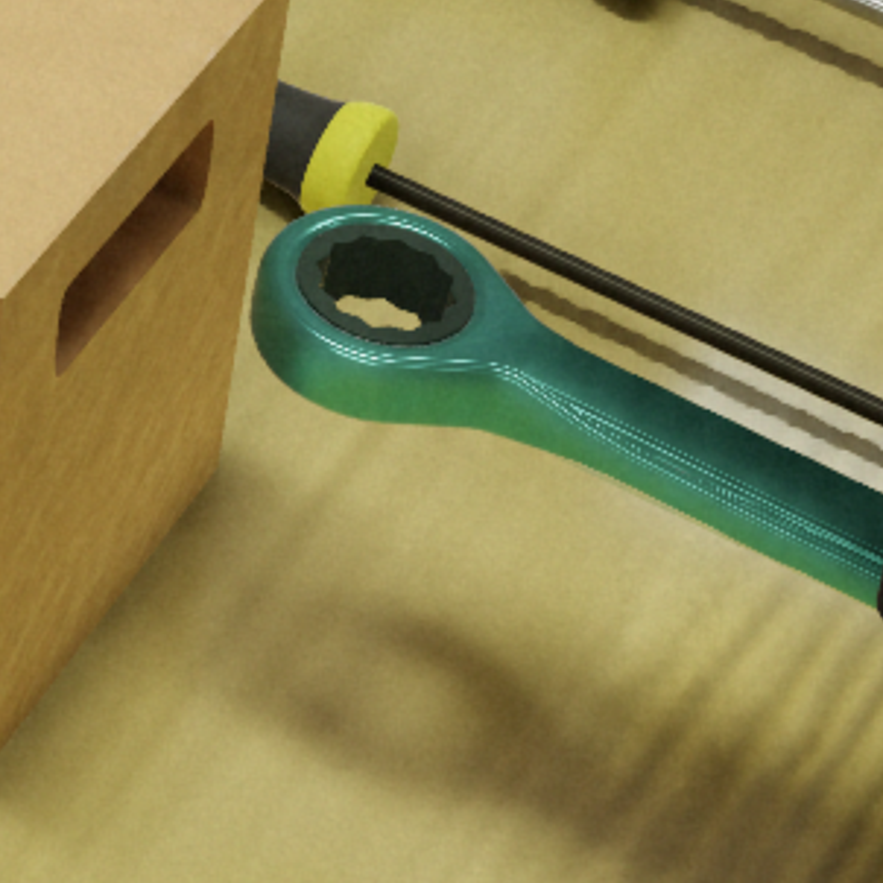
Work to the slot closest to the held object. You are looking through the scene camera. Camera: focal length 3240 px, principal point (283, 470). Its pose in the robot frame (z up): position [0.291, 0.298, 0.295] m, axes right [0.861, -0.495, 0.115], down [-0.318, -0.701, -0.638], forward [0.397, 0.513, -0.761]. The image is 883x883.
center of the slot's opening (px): (135, 246)
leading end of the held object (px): (267, 259)
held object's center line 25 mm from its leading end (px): (487, 364)
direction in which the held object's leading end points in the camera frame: [-0.87, -0.43, 0.22]
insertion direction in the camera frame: [-0.87, -0.43, 0.23]
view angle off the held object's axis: 75 deg
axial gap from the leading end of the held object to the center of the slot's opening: 10.1 mm
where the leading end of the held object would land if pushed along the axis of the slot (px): (180, 217)

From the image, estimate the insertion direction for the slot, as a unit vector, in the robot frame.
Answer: [-0.52, 0.85, 0.00]

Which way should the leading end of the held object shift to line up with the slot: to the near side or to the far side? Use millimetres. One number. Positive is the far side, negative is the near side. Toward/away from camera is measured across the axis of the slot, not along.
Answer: -9.4

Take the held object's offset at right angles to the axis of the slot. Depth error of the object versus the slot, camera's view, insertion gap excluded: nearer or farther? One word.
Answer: farther

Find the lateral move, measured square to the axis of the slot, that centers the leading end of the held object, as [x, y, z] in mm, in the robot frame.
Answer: [-8.2, -5.0, 4.0]

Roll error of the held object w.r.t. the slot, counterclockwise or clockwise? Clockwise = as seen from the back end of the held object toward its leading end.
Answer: clockwise

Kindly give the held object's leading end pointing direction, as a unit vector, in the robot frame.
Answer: [-0.53, 0.85, 0.01]
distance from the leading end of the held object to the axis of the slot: 10.4 mm
